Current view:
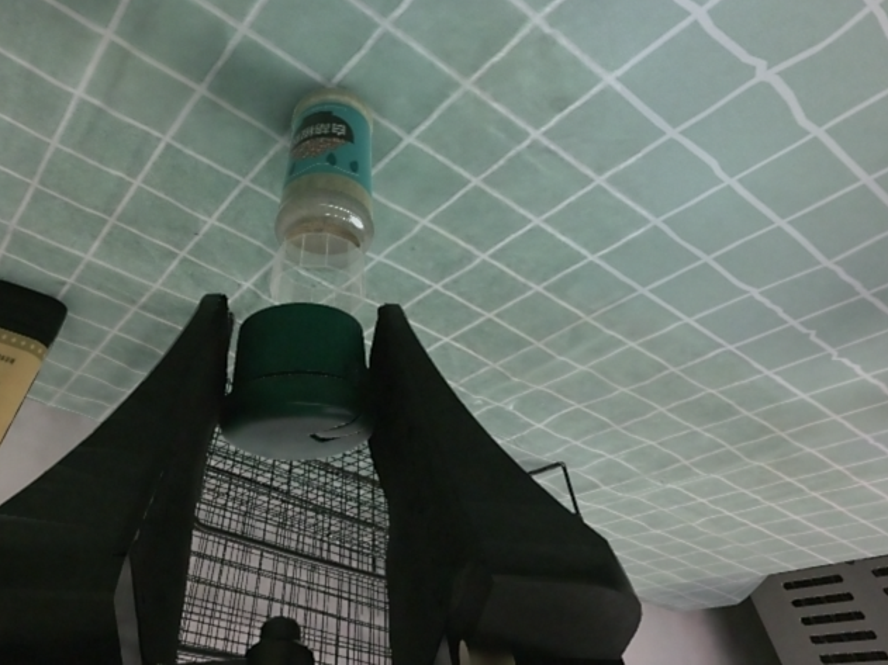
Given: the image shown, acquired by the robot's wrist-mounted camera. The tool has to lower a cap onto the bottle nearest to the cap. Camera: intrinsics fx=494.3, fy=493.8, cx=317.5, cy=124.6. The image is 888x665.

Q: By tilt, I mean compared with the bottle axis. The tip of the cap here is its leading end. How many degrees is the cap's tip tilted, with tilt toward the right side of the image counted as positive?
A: -5°
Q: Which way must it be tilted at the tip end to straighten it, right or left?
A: right
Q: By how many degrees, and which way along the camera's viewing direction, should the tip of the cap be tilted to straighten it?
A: 4° away from the camera
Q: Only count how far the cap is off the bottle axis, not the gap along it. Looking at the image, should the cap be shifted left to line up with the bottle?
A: No
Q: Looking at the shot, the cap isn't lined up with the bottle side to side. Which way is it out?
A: Left
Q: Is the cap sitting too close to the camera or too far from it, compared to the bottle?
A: Too close
